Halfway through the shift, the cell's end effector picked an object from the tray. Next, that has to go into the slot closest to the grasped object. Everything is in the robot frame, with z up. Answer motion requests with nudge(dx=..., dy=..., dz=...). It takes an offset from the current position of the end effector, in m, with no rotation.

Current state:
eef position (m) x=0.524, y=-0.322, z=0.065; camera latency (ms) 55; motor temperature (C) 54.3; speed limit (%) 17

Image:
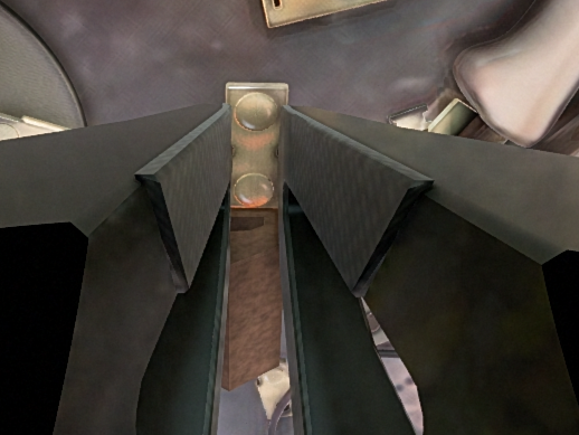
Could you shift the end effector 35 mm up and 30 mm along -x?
nudge(dx=-0.030, dy=0.000, dz=0.035)
